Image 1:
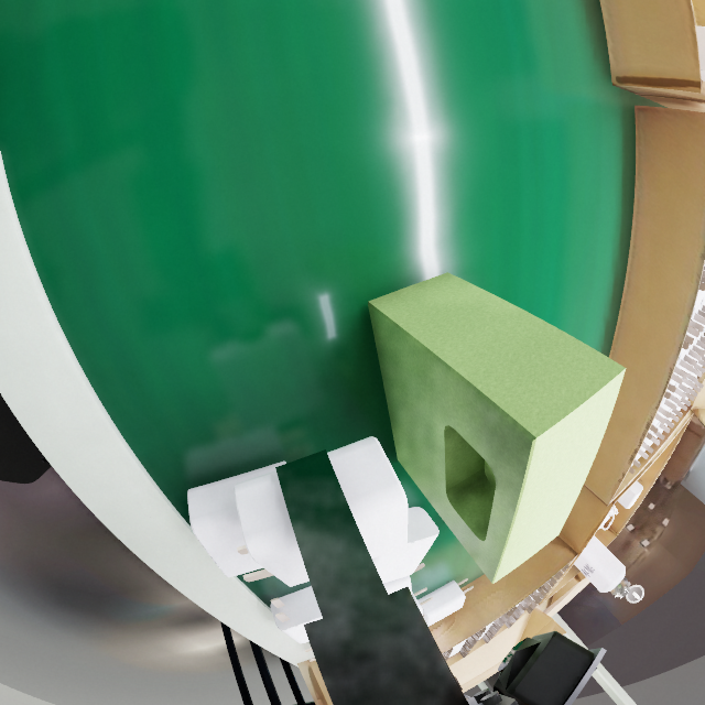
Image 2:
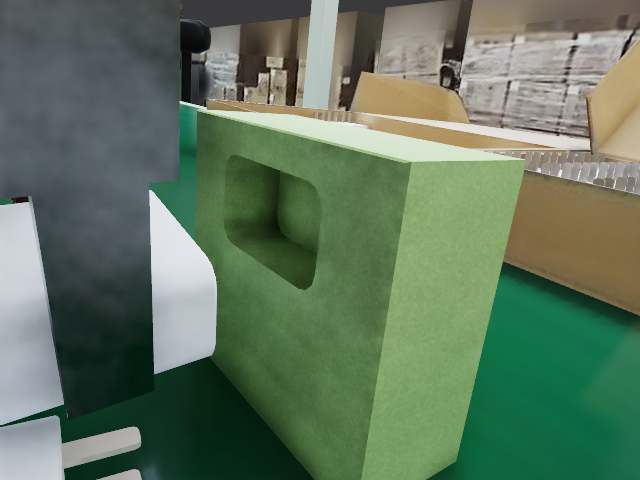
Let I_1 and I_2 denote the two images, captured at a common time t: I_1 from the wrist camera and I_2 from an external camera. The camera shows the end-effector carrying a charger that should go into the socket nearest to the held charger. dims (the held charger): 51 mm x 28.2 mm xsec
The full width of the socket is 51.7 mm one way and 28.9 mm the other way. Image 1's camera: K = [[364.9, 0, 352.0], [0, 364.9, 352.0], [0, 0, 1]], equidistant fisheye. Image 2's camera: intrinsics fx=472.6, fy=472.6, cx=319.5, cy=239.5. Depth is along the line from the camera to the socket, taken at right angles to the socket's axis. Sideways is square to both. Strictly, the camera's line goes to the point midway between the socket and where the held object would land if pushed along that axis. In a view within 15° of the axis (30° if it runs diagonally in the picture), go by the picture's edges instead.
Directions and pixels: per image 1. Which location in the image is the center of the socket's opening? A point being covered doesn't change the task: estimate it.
x=466, y=488

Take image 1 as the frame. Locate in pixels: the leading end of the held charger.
x=392, y=495

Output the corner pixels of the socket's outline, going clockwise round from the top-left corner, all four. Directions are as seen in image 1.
x=443, y=417, x=497, y=473, x=484, y=546, x=445, y=498

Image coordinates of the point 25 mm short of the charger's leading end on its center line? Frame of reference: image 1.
x=328, y=520

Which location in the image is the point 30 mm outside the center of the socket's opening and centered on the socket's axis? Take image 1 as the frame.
x=395, y=529

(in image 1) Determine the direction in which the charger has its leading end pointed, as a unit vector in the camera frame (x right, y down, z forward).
[0.93, -0.32, 0.18]

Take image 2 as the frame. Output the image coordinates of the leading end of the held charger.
x=178, y=265

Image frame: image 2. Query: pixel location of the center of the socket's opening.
x=264, y=216

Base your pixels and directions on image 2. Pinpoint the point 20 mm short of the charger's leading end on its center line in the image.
x=97, y=282

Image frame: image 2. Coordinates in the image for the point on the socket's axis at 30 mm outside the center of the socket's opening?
x=159, y=226

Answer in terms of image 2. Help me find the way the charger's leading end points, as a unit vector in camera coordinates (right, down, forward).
[0.82, -0.18, 0.55]

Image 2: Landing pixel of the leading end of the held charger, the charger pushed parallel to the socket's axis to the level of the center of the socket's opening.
x=258, y=253

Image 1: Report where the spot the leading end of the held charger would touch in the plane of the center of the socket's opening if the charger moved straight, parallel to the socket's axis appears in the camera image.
x=448, y=465

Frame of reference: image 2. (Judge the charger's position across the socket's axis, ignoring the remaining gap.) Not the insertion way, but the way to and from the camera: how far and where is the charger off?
6.0 mm too far from the camera

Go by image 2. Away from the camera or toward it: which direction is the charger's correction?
Toward the camera.

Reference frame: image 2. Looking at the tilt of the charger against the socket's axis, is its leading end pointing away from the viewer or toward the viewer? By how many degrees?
3° toward

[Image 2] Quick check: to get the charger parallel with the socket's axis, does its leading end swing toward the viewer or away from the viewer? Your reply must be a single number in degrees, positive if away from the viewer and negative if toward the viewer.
3

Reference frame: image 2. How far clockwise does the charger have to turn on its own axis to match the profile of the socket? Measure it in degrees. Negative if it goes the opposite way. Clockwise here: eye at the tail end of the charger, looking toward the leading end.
-9

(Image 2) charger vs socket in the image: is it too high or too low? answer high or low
low

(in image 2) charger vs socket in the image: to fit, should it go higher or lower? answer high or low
high

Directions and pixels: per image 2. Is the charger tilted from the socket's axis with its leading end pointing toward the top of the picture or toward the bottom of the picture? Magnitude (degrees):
4° up

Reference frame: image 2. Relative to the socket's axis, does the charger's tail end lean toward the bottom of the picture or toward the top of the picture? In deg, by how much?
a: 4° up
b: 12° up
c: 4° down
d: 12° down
c

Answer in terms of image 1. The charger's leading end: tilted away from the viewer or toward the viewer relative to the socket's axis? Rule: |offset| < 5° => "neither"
neither
